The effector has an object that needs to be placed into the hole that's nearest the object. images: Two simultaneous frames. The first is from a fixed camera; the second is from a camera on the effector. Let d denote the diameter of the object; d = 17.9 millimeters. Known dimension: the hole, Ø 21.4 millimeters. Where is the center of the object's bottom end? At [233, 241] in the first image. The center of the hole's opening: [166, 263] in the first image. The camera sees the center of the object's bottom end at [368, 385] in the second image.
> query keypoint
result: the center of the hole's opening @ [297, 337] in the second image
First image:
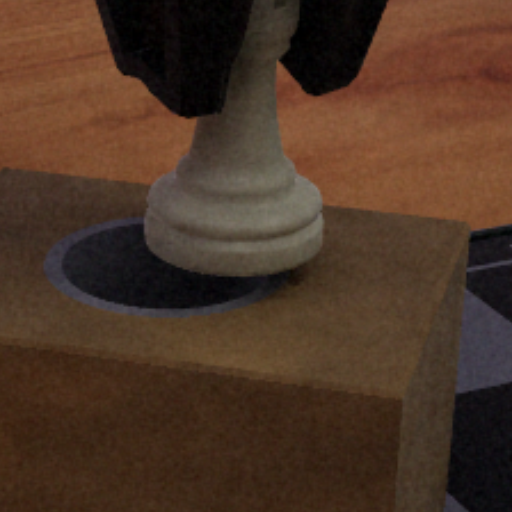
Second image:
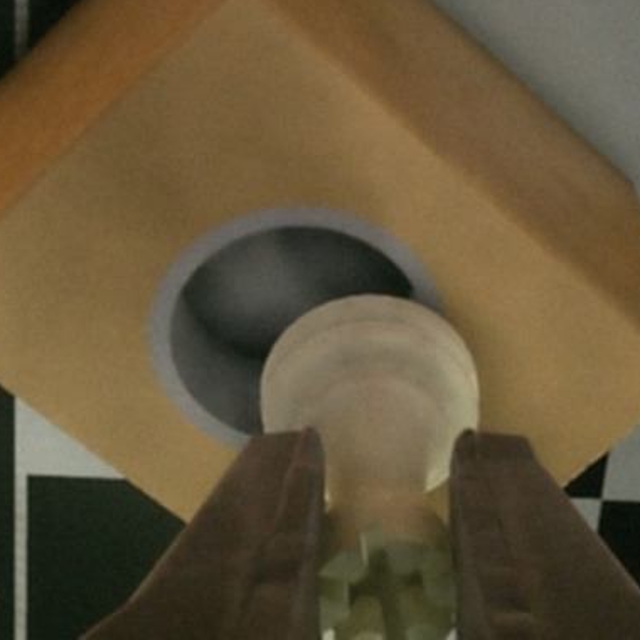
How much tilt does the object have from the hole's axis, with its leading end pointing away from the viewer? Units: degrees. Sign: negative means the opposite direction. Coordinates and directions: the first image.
-0.4
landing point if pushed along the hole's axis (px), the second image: [367, 368]
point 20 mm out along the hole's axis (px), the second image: [299, 483]
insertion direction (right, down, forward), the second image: [-0.04, -0.43, 0.90]
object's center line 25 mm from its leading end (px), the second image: [384, 581]
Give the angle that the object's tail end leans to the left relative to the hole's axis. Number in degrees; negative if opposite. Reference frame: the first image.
-0.3
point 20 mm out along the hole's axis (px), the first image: [168, 73]
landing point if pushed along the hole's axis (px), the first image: [232, 264]
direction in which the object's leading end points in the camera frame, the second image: [-0.05, -0.43, 0.90]
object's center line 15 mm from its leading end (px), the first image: [238, 98]
